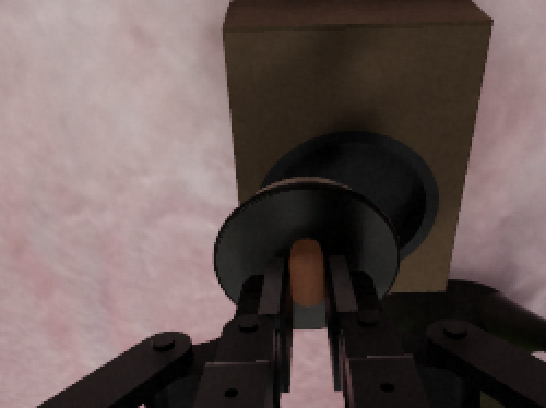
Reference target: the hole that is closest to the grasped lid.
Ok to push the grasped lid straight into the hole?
Not yet. Shift the grasped lid 15.9 mm right and 9.2 mm away from the camera. Then push it straight in.

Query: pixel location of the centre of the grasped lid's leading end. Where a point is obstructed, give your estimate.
x=305, y=237

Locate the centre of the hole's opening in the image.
x=347, y=210

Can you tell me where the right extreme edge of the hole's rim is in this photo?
x=426, y=202

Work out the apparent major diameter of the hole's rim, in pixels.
157

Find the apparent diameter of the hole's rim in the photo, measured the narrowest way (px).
125

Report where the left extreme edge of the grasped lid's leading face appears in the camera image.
x=234, y=245

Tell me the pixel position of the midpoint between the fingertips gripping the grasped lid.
x=308, y=296

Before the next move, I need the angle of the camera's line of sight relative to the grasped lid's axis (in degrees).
38

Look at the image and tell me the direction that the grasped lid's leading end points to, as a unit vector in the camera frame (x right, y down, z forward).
[-0.01, -0.50, 0.86]

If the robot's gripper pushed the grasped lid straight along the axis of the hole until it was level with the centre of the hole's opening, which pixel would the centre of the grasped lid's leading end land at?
x=303, y=196

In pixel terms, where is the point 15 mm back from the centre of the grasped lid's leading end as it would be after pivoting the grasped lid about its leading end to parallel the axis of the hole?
x=307, y=268
